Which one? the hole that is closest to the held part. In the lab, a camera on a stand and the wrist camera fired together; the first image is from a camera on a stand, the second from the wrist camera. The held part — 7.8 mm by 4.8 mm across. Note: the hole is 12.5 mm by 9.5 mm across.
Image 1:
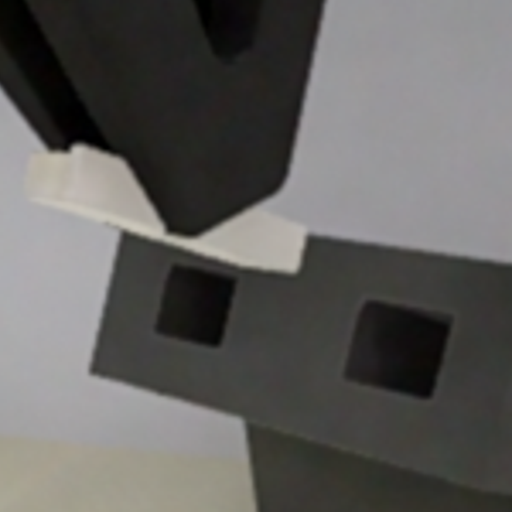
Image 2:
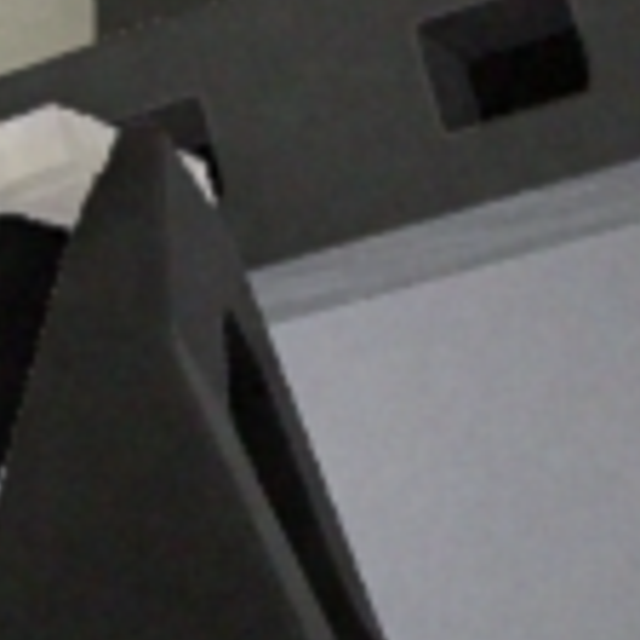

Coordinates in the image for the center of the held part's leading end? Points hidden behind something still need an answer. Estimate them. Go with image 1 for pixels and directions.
x=274, y=247
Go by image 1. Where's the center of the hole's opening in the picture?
x=396, y=348
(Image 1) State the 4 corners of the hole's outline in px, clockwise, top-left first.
x=362, y=297, x=455, y=314, x=431, y=402, x=341, y=379
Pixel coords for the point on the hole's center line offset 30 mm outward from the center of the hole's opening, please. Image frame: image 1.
x=214, y=300
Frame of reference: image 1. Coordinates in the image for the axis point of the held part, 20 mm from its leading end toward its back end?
x=139, y=201
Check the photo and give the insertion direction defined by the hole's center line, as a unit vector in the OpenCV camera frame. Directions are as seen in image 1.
[0.72, 0.07, 0.69]
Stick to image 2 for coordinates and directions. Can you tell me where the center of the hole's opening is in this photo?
x=146, y=167
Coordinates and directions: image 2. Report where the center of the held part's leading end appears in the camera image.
x=168, y=204
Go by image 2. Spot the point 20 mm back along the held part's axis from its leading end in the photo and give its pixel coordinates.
x=72, y=174
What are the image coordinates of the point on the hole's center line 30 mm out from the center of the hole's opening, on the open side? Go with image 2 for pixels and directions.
x=7, y=116
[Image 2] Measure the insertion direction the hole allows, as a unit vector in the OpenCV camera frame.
[0.46, 0.22, 0.86]
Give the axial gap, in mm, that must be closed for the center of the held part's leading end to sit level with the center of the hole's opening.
16.4 mm
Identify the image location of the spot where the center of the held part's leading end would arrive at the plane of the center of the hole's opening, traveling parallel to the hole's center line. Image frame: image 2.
x=234, y=227
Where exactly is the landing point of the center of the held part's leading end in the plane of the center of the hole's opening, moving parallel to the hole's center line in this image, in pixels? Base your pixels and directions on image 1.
x=367, y=276
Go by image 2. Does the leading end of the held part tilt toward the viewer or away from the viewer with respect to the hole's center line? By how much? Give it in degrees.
0°
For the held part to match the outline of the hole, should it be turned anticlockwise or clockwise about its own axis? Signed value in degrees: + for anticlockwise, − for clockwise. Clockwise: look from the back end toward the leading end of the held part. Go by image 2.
-1
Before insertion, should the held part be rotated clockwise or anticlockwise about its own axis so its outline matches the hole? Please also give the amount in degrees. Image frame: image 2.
1° clockwise
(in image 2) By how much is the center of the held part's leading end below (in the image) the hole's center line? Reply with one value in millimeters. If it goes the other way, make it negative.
2.2
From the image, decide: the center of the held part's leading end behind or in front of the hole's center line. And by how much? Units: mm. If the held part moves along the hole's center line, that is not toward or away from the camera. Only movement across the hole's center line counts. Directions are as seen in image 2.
9.2 mm in front
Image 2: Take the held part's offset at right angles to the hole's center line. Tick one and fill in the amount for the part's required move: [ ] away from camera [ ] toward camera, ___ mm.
Away from camera, 9.2 mm
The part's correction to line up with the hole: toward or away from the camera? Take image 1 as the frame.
Toward
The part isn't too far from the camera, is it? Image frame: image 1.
Yes, it is.
